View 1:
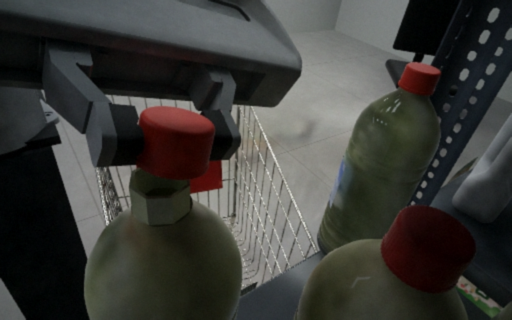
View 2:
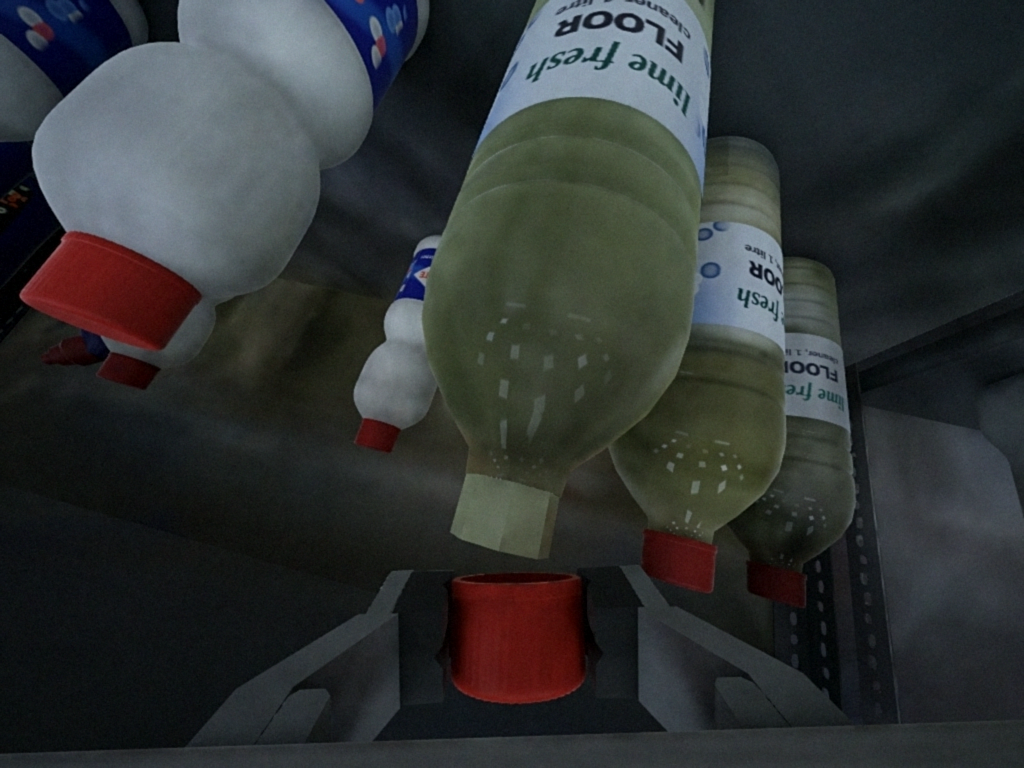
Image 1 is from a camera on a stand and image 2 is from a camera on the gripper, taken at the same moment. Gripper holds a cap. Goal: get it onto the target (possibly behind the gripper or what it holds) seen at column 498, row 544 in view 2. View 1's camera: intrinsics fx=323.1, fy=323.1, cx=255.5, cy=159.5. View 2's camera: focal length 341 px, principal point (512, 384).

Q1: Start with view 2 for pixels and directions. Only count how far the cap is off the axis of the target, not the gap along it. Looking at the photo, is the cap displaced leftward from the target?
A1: No
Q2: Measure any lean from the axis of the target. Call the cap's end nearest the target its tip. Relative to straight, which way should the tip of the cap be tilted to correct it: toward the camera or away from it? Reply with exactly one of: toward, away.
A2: toward
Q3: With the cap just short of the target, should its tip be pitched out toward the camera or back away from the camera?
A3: Out toward the camera
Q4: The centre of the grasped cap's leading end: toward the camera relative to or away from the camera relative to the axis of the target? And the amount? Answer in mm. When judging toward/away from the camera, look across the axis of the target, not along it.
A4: toward, 2.1 mm
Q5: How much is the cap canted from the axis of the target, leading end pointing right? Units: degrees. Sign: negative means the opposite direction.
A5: -15
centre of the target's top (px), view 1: (160, 178)
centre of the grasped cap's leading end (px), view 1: (171, 160)
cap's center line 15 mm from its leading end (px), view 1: (177, 127)
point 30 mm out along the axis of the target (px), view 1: (155, 114)
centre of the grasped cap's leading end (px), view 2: (516, 577)
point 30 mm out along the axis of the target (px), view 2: (464, 689)
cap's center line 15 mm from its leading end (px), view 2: (518, 655)
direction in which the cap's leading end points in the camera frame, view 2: [-0.02, -0.91, 0.42]
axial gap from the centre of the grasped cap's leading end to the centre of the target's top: 5.6 mm
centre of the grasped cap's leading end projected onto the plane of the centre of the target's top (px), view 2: (521, 552)
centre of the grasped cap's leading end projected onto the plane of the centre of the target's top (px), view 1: (171, 171)
